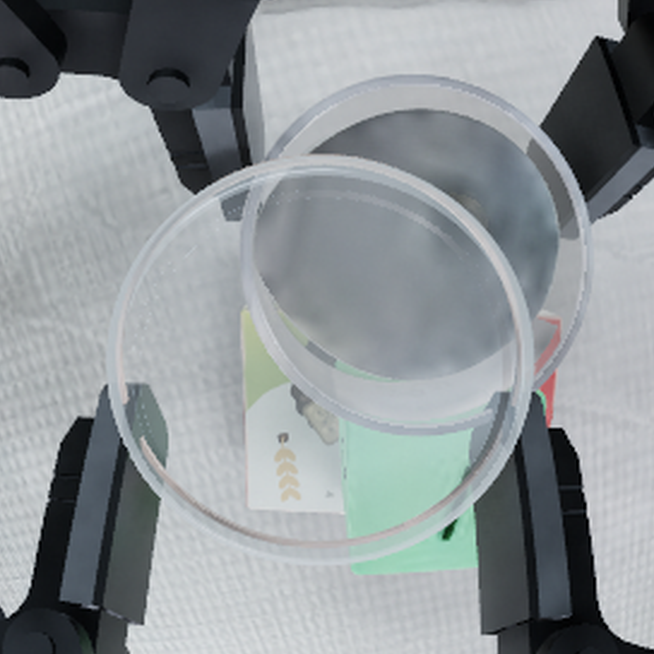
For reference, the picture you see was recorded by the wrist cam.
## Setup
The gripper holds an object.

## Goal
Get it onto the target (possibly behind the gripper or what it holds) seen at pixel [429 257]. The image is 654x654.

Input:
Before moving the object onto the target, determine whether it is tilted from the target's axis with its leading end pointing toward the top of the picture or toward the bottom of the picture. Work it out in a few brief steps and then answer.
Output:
Leading end at (321, 372)
10 mm back along its center line: (324, 396)
If it were straight, that would be at (323, 390)
The difference has a component of 5.5 px toward the bottom of the picture
At about 7.28 px/mm, that's 5.5 / 7.28 = 0.8 mm
Its tail end leans asin(0.8 / 10) = 5° that way, so its leading end points toward the top of the picture
So: up
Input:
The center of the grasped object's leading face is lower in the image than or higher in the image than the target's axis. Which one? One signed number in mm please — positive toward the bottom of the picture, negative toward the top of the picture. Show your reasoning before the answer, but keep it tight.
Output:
Leading end at (321, 372), target at (429, 257)
Gap along the axis ≈ 5.0 mm
Pushed straight on, it lands at (320, 364)
Its miss has a component of 111.5 px toward the bottom of the picture
Scale that way ≈ 6.38 px/mm
Offset = 111.5 / 6.38 = 17.5 mm
So: +17.5
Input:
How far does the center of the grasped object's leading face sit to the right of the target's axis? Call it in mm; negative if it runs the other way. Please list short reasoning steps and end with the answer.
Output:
Leading end at (321, 372), target at (429, 257)
Gap along the axis ≈ 5.0 mm
Pushed straight on, it lands at (320, 364)
Its miss has a component of 104.3 px to the left
Scale that way ≈ 6.37 px/mm
Offset = 104.3 / 6.37 = 16.4 mm
So: -16.4
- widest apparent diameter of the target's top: 370 px
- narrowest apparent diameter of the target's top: 355 px
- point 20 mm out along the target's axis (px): (465, 265)
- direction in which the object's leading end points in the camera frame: [0.09, -0.38, 0.92]
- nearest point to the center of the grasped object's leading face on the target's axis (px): (436, 259)
